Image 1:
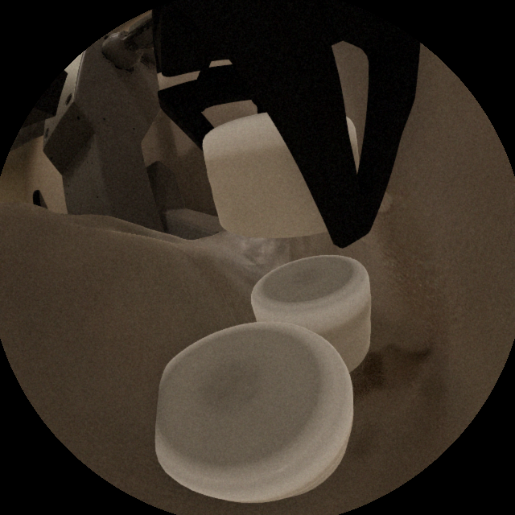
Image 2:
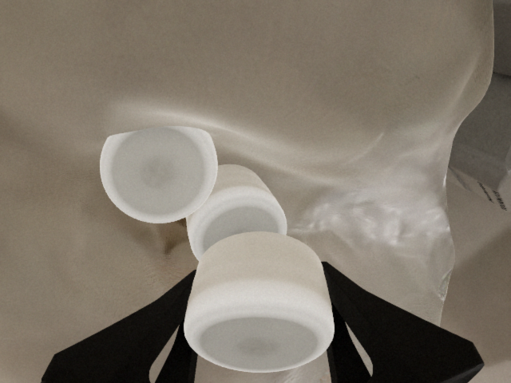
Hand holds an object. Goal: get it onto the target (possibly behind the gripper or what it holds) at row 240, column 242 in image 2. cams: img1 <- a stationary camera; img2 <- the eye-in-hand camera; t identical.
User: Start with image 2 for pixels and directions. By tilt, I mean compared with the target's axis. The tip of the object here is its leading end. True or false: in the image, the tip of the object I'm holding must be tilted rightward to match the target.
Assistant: False

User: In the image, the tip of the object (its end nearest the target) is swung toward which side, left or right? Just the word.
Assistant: right

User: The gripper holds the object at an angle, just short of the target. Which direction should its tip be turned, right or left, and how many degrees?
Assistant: Left, 18 degrees
